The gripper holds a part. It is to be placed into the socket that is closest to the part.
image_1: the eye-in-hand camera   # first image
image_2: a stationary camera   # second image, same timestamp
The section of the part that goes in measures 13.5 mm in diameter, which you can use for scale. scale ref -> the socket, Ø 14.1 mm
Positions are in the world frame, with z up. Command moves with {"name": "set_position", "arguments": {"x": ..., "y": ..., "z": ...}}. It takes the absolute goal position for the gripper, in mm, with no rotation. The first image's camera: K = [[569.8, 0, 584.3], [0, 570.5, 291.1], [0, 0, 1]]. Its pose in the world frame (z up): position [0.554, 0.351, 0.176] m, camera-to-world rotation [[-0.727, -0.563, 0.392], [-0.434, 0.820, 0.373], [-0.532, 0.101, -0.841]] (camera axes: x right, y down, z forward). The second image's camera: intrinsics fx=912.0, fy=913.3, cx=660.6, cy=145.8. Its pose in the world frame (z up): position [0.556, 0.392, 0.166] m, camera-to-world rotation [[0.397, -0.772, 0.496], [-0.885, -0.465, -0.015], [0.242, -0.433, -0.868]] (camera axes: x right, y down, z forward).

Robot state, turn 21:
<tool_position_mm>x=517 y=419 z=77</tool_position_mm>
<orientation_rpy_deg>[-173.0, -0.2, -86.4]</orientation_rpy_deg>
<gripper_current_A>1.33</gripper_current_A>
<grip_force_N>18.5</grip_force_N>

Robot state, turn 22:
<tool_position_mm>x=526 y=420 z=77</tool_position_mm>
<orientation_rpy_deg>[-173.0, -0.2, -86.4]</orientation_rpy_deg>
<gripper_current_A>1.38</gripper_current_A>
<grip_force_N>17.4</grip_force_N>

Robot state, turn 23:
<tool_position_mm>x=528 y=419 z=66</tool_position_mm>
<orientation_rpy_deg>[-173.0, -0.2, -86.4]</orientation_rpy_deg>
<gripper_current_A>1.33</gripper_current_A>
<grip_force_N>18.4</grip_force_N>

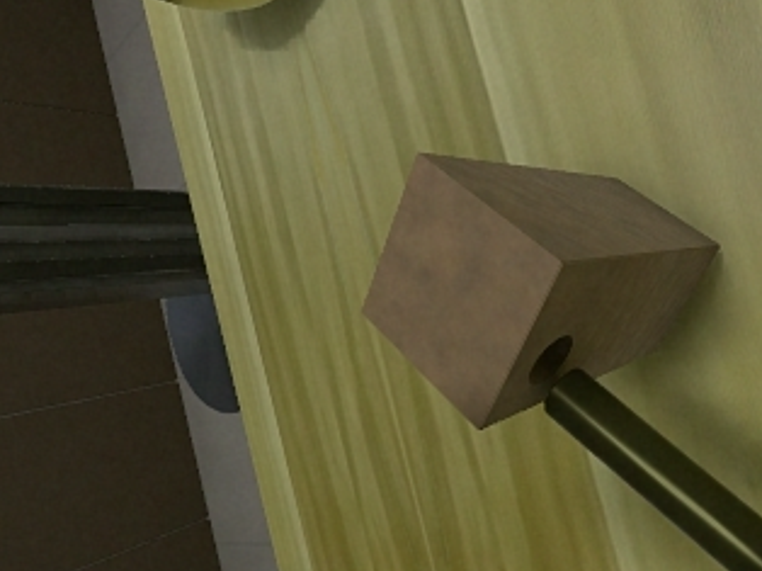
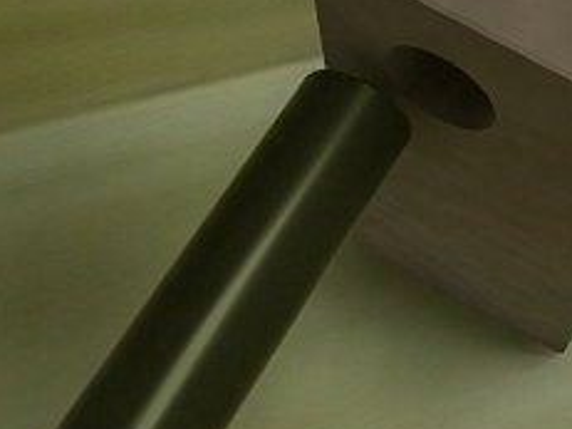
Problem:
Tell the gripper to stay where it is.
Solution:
{"name": "set_position", "arguments": {"x": 528, "y": 419, "z": 66}}

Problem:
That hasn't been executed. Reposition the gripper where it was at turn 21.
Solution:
{"name": "set_position", "arguments": {"x": 517, "y": 419, "z": 77}}
